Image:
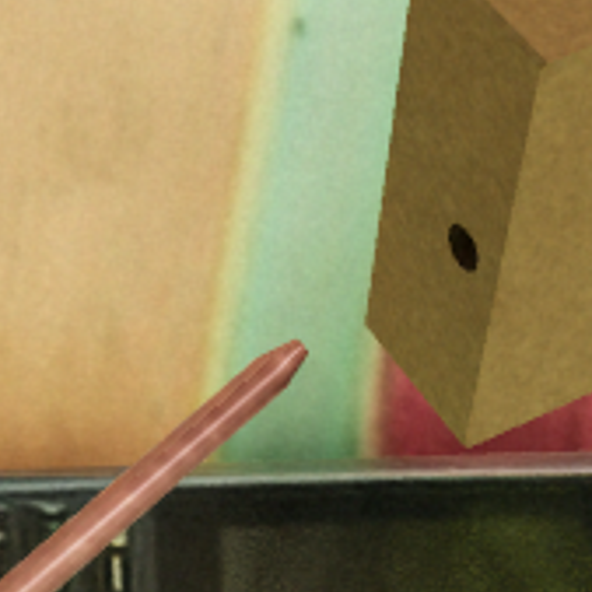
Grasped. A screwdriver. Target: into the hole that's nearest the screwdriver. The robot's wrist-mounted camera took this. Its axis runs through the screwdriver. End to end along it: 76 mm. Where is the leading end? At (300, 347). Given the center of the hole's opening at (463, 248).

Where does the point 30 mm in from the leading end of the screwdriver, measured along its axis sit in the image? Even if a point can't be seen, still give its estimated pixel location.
(64, 554)
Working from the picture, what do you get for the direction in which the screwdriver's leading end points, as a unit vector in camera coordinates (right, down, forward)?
[0.72, -0.63, 0.28]
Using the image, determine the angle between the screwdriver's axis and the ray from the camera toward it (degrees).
67°
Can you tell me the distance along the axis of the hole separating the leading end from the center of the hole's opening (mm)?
20.5 mm
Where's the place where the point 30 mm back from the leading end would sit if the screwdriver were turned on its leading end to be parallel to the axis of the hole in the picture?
(11, 470)
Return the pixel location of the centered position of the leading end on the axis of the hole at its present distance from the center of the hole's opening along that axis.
(280, 324)
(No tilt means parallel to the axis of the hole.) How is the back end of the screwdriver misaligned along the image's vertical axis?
Tilted down
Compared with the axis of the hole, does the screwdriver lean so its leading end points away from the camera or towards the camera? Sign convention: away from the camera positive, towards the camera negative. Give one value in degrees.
2
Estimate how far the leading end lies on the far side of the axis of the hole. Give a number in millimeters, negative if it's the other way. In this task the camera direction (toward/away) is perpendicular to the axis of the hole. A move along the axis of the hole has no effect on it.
-2.4
